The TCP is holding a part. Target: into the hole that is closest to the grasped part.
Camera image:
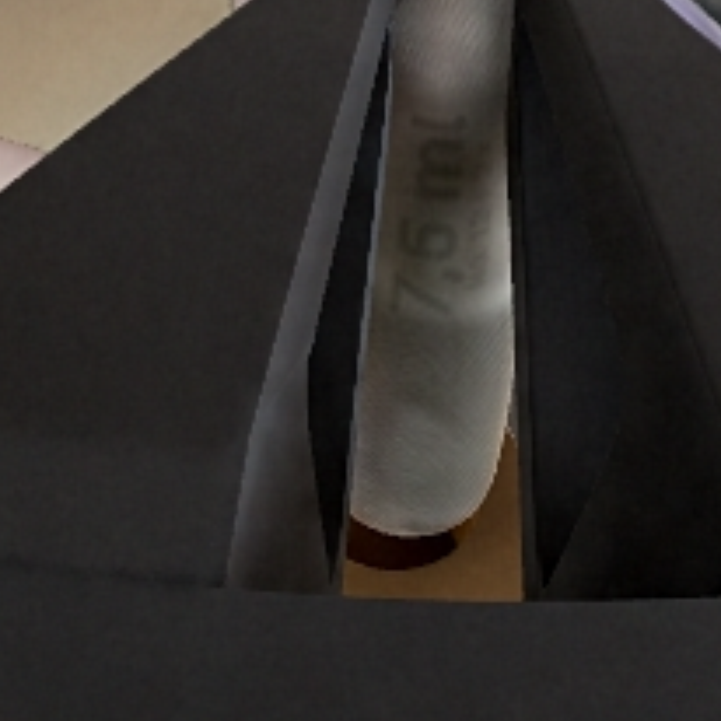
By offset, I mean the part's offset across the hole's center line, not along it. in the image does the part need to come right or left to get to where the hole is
left

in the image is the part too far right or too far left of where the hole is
too far right

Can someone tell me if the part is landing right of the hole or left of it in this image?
It's landing right of it.

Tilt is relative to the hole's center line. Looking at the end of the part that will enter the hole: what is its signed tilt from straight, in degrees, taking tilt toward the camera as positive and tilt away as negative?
8°
